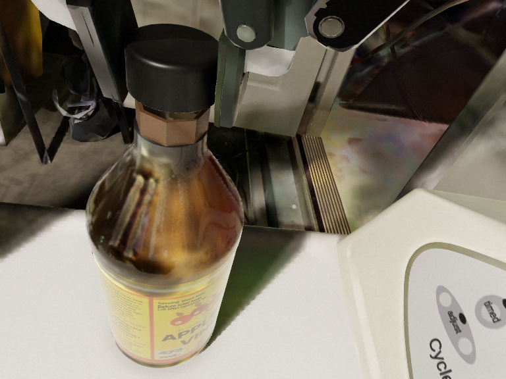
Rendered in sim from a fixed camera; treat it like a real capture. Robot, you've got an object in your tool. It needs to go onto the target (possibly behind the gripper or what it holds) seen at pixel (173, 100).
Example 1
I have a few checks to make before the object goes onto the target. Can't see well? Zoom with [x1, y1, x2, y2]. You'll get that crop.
[110, 20, 240, 150]
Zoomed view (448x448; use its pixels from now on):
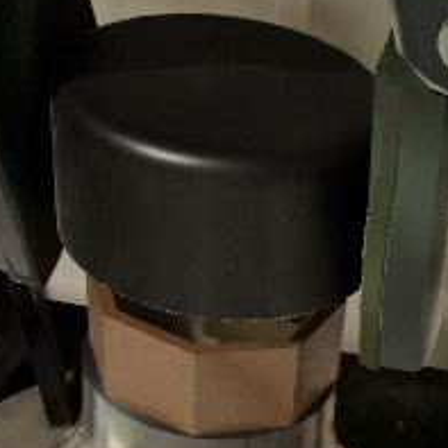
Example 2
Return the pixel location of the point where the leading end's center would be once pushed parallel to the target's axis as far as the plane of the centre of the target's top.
x=223, y=263
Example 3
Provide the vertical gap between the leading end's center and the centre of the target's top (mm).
3.7 mm
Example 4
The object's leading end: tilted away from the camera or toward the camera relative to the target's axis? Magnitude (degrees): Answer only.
Toward, 1°
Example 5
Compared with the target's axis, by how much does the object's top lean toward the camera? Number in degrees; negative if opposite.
-1
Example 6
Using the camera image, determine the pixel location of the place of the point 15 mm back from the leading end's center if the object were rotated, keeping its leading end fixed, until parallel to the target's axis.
x=230, y=84
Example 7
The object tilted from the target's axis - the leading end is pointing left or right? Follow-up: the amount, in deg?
Right, 1°
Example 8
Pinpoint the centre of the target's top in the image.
x=217, y=277
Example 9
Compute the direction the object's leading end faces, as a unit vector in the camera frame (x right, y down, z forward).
[-0.18, 0.69, 0.70]
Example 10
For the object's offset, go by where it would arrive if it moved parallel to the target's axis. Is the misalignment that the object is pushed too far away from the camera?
Yes
